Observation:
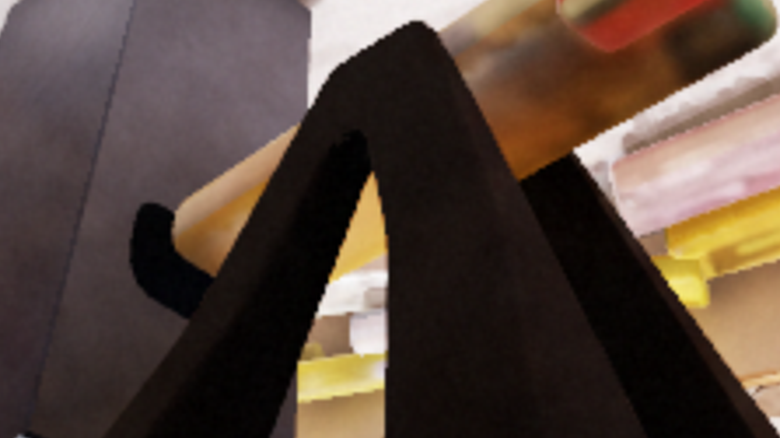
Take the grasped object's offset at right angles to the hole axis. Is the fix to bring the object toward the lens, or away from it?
Away from the lens, 4.8 mm.
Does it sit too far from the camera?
No.
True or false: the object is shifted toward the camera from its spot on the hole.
True
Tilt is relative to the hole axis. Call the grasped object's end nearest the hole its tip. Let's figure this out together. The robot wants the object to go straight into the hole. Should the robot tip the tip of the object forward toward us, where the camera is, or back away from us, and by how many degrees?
Forward toward us, 4 degrees.
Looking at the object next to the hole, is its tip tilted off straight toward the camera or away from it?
Its tip is tilted off away from the camera.
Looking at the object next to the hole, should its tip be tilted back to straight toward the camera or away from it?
Its tip should be tilted back toward the camera.
